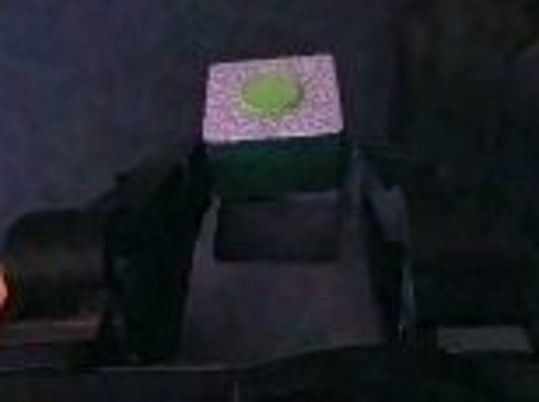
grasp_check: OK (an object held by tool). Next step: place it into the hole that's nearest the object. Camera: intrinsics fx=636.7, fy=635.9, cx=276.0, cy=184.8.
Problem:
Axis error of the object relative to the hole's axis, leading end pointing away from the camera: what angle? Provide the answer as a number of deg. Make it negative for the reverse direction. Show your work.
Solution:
If it were straight, the object would be seen about 50° from end-on
It's seen about 50° from end-on
Its rear end leans 50 - 50 = 0°
Answer: 0
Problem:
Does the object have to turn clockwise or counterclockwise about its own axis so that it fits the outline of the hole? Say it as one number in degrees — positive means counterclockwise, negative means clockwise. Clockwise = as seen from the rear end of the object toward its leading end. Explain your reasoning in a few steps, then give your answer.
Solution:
Across its leading end, its midline runs from (217, 157) to (340, 147)
Matched to the hole, that would run from (217, 155) to (340, 150)
So it's rolled about 3° counterclockwise
Answer: -3
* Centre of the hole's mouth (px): (278, 215)
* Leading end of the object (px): (278, 152)
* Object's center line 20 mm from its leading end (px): (272, 98)
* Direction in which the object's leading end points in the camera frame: [0.09, 0.73, 0.68]
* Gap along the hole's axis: 30.2 mm
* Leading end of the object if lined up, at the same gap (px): (276, 146)
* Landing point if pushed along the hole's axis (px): (281, 222)
